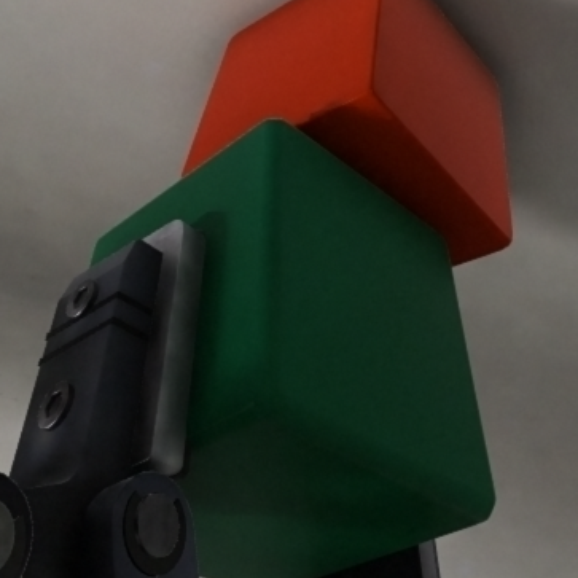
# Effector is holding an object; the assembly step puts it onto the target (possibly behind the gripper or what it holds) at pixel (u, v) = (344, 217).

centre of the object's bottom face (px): (272, 236)
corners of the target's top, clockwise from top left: (174, 187), (370, 89), (517, 247), (324, 312)
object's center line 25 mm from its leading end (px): (269, 356)
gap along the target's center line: 0.5 cm
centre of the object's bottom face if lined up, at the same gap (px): (341, 238)
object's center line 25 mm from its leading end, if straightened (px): (247, 355)
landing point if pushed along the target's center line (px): (276, 215)
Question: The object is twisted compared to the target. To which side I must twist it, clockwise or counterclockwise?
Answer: Clockwise
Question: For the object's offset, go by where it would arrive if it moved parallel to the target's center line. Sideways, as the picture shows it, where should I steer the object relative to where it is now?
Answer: Further right
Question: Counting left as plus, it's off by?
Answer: 14 mm
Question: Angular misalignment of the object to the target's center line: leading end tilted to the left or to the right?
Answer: left
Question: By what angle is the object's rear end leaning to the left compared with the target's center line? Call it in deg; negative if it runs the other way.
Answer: -8
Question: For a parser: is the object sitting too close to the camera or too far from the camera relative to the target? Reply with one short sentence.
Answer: It is too far from the camera.
